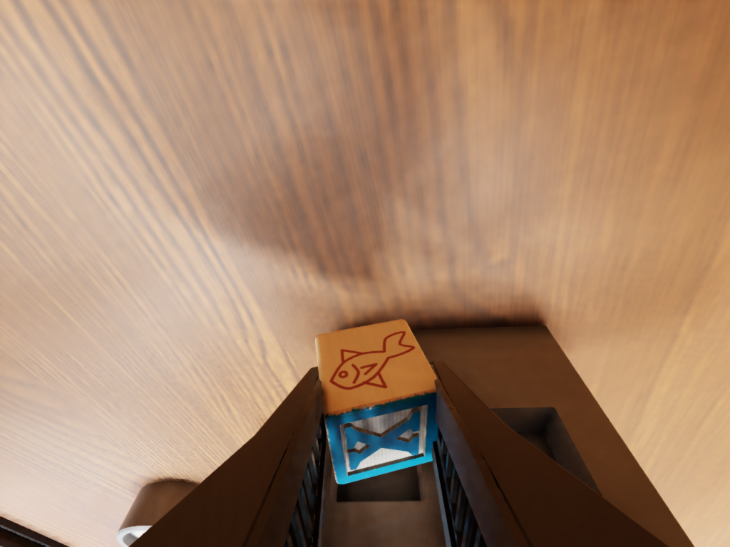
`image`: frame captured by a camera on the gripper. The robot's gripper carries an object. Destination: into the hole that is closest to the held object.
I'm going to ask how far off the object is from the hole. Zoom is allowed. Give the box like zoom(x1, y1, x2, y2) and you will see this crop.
zoom(230, 237, 540, 547)
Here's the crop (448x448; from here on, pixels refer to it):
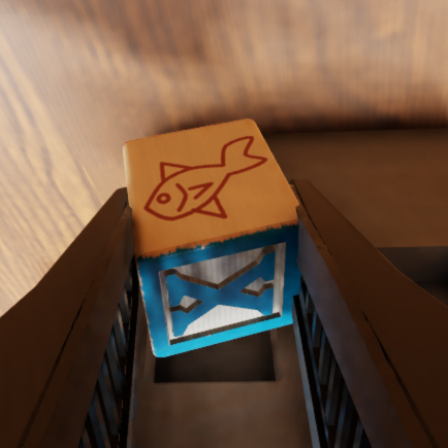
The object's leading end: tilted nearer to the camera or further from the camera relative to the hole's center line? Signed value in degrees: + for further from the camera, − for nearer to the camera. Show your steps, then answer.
If it were straight, the object would be seen about 30° from end-on
It's seen about 35° from end-on
Its rear end leans 35 - 30 = 5° further from the camera, so its leading end points nearer to the camera
Answer: -5
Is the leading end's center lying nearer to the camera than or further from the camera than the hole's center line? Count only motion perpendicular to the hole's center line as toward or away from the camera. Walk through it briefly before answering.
Leading end at (211, 273), hole at (211, 309)
Gap along the axis ≈ 20.3 mm
Pushed straight in, it lands at (214, 318)
Its miss has a component of 9.5 px nearer to the camera
Scale that way ≈ 4.16 px/mm
Offset = 9.5 / 4.16 = 2.3 mm
Answer: nearer
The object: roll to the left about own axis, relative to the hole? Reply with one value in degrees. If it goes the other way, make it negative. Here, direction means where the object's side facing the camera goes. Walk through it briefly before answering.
Across its leading end, its midline runs from (145, 289) to (274, 258)
Matched to the hole, that would run from (145, 275) to (278, 272)
So it's rolled about 13° to the right
Answer: -13
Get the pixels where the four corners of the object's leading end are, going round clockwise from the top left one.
(138, 233), (253, 208), (302, 323), (154, 361)
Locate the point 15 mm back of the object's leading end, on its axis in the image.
(208, 227)
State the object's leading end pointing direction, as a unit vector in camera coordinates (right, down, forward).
[0.06, 0.87, 0.49]
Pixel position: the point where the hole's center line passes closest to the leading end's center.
(208, 264)
